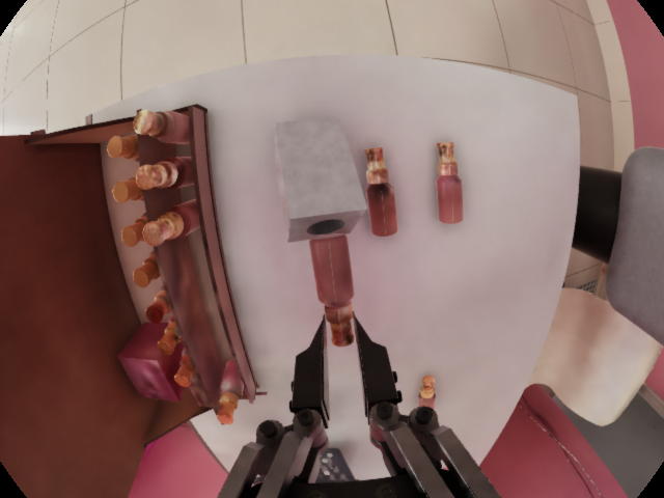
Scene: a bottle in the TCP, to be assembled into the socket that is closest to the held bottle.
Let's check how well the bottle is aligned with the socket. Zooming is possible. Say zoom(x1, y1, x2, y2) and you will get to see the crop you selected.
zoom(190, 160, 410, 380)
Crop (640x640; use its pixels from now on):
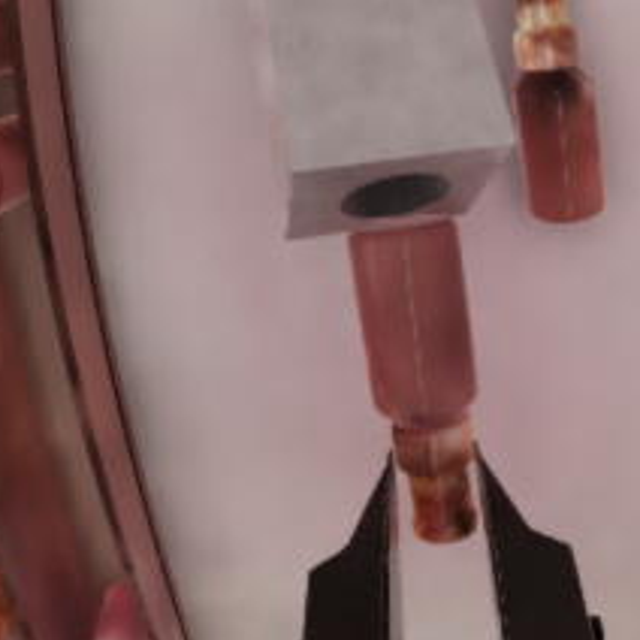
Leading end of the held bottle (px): (400, 221)
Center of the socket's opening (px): (395, 196)
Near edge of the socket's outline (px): (390, 177)
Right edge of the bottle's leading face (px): (455, 213)
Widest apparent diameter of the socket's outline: 115 px
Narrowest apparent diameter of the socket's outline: 38 px
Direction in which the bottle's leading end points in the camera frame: [-0.14, -0.97, -0.19]
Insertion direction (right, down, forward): [-0.21, -0.95, 0.25]
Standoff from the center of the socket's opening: 0.0059 m
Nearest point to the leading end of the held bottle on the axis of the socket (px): (402, 228)
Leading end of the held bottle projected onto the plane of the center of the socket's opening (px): (393, 188)
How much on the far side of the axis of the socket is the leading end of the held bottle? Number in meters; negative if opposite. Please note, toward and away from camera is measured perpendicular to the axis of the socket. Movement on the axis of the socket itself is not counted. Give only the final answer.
-0.0044
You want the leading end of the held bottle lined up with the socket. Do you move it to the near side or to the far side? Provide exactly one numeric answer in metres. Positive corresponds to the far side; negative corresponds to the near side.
+0.0044
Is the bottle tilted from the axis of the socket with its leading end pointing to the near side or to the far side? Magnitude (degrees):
25.3° to the near side
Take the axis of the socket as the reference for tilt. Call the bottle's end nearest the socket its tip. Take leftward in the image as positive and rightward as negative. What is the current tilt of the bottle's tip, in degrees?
-4.0°
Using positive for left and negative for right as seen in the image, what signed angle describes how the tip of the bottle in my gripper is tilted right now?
-4.0°
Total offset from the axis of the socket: 0.0044 m
